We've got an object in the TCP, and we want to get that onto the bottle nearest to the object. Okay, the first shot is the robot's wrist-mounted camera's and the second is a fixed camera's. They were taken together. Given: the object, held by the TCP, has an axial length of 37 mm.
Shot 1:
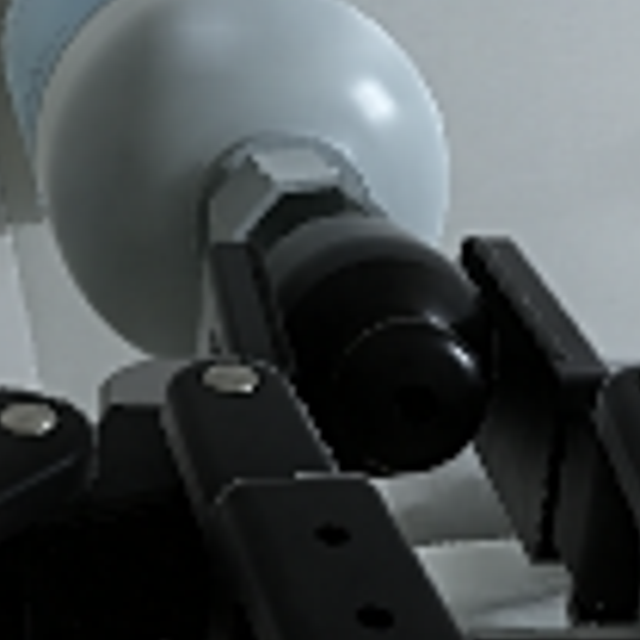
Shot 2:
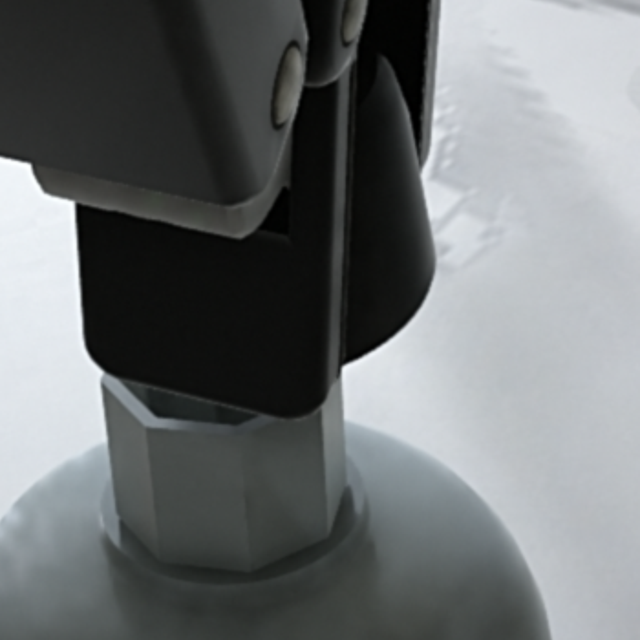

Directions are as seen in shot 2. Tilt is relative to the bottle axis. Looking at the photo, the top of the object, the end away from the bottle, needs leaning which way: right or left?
right

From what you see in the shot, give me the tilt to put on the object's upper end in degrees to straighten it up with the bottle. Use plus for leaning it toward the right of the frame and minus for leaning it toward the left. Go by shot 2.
9°

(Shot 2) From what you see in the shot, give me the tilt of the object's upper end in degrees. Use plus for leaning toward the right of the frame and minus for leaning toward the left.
-9°

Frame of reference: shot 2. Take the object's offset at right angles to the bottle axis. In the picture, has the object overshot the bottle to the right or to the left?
It has overshot to the right.

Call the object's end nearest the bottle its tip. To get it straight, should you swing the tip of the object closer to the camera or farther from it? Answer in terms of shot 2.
closer

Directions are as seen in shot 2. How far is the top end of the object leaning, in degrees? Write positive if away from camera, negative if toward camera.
-3°
